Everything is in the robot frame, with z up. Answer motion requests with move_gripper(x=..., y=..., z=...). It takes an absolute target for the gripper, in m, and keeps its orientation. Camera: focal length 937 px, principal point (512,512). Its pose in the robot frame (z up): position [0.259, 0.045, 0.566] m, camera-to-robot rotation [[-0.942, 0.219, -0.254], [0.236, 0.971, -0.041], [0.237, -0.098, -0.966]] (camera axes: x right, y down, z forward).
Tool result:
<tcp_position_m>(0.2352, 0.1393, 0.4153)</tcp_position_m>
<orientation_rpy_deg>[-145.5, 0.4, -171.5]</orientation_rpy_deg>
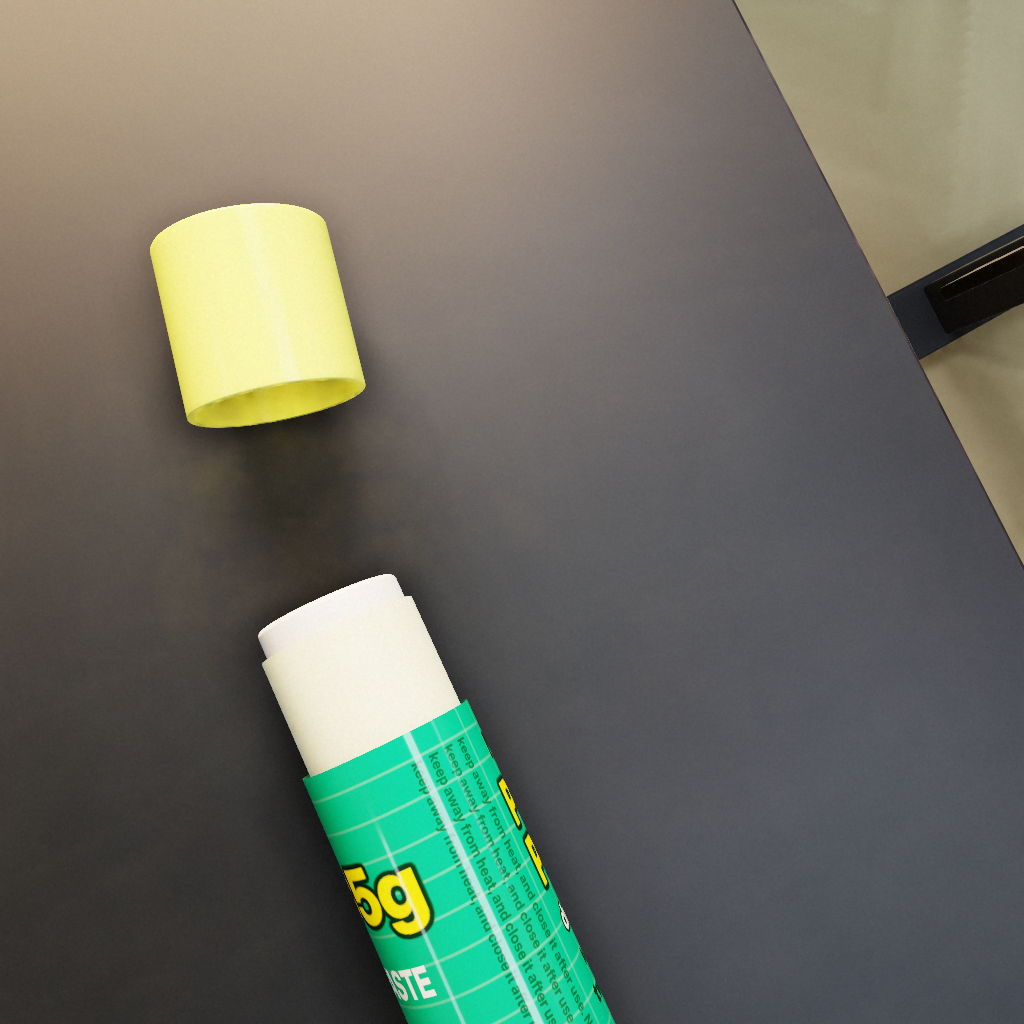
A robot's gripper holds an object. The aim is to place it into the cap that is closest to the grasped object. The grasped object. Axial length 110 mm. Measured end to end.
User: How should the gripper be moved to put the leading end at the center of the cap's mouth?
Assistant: move_gripper(x=0.2354, y=0.1044, z=0.4156)
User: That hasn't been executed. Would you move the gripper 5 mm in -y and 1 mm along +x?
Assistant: move_gripper(x=0.2362, y=0.1343, z=0.4153)
